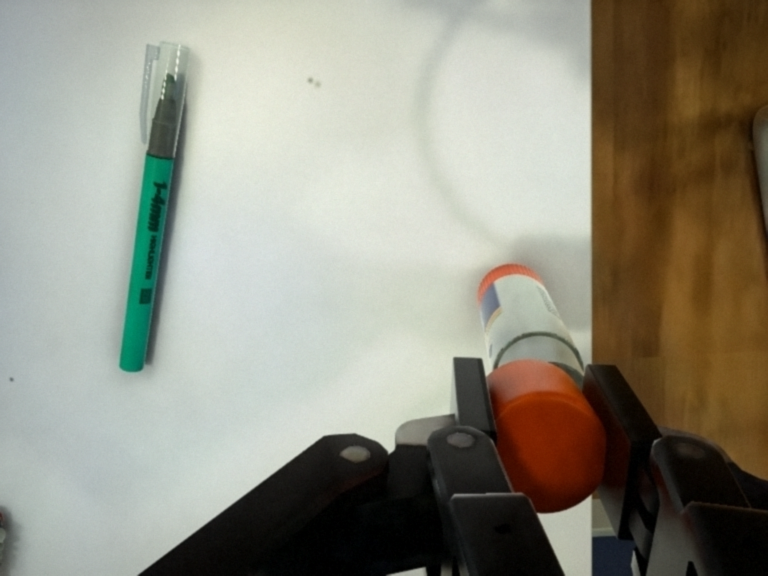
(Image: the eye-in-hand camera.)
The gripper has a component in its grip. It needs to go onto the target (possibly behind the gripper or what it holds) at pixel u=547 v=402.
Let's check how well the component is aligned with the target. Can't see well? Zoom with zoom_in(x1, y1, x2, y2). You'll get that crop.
zoom_in(370, 250, 630, 510)
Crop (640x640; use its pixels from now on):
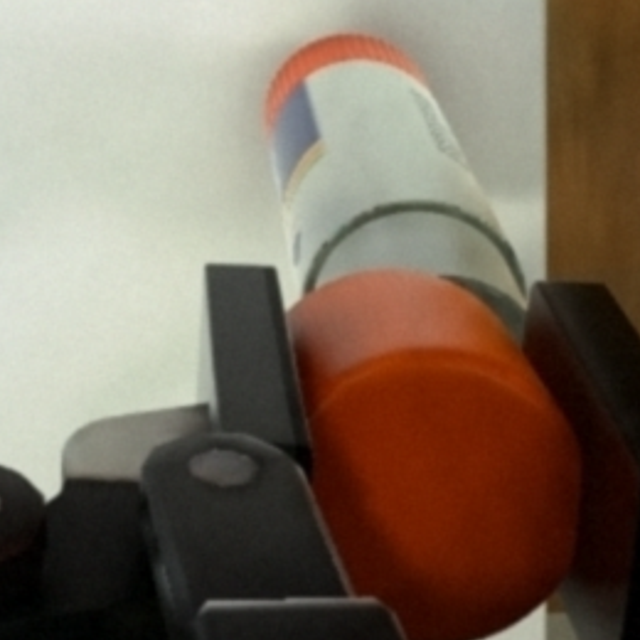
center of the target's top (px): (438, 375)
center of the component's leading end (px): (387, 402)
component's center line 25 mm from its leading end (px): (429, 504)
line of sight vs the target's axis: 27.3 degrees
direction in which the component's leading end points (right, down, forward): [0.06, -0.17, 0.98]
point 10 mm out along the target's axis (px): (452, 418)
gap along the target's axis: 18.5 mm
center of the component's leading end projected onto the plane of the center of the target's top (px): (365, 324)
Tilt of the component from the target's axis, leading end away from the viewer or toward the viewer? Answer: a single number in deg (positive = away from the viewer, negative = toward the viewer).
6.5
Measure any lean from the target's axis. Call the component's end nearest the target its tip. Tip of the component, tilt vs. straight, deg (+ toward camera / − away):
-6.5°
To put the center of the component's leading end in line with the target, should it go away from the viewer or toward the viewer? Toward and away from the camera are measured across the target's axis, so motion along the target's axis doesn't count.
away
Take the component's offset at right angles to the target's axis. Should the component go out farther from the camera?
Yes
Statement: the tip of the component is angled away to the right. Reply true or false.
false
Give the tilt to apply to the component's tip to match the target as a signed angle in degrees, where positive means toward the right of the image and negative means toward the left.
+2.9°
